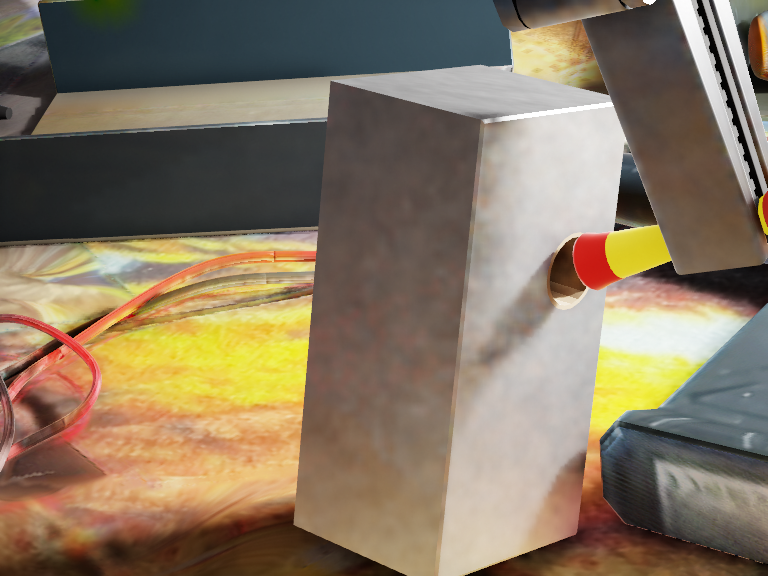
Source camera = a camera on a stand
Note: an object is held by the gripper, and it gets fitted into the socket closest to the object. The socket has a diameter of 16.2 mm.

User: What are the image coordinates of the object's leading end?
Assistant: (585, 263)
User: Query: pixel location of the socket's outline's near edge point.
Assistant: (552, 265)
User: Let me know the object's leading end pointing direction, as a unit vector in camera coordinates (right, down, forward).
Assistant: [-0.77, 0.21, 0.60]
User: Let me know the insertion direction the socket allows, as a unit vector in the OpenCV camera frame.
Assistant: [-0.73, -0.25, 0.63]
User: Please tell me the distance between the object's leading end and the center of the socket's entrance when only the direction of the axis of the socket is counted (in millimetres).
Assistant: 4.5
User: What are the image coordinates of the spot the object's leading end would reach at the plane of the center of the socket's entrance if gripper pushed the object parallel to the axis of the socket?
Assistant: (569, 258)
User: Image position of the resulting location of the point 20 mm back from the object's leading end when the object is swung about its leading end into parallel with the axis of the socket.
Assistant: (656, 284)
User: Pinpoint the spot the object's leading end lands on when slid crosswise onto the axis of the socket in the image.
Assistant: (587, 276)
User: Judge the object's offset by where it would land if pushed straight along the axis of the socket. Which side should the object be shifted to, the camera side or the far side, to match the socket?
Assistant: The far side, 2.3 mm.
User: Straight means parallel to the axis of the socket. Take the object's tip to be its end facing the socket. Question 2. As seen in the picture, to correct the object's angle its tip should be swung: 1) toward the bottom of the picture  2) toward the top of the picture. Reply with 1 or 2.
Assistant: 2
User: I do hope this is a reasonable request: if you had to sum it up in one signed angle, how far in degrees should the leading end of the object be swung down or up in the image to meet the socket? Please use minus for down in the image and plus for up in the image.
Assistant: +26.6°
